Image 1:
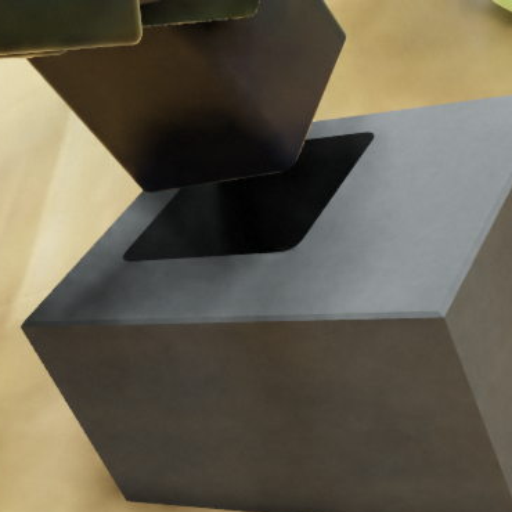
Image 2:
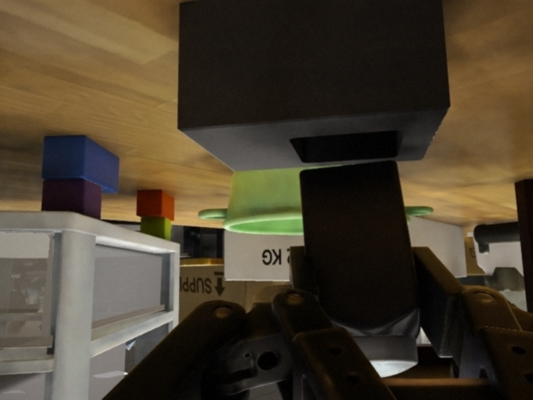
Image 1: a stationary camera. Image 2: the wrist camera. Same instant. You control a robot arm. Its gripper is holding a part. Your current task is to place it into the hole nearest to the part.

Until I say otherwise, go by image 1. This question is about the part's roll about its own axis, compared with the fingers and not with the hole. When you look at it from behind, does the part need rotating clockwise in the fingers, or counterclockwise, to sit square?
clockwise
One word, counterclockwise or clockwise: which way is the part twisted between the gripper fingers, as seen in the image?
counterclockwise
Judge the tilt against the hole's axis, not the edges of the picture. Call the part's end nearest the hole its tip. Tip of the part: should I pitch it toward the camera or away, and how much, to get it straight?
Toward, 10°
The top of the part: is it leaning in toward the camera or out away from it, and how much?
In toward the camera, 10 degrees
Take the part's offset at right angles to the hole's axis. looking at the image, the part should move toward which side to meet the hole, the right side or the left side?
the left side
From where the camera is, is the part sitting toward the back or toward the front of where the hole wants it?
back
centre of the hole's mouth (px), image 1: (249, 195)
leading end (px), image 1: (245, 114)
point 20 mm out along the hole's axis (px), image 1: (207, 102)
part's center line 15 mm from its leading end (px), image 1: (202, 55)
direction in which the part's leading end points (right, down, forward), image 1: [0.50, 0.61, 0.62]
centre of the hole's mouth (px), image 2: (347, 148)
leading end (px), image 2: (349, 184)
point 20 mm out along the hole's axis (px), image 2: (349, 200)
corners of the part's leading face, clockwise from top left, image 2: (297, 169), (397, 158), (393, 198), (310, 206)
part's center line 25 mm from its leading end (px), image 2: (354, 245)
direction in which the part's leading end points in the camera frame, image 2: [-0.01, -0.91, 0.40]
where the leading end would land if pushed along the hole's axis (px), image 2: (347, 154)
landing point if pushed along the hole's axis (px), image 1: (270, 170)
